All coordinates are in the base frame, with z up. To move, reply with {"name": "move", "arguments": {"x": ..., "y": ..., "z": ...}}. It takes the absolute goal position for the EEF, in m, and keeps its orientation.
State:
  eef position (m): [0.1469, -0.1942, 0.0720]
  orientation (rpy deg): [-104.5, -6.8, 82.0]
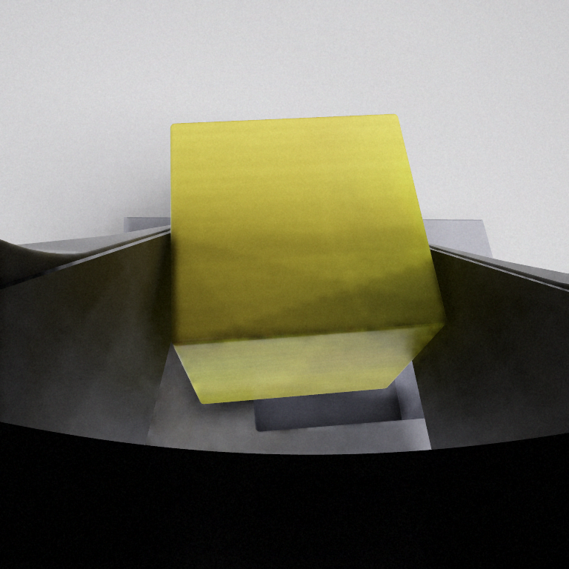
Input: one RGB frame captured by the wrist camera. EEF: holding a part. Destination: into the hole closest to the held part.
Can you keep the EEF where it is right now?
{"name": "move", "arguments": {"x": 0.1469, "y": -0.1942, "z": 0.0720}}

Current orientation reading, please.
[-104.5, -6.8, 82.0]
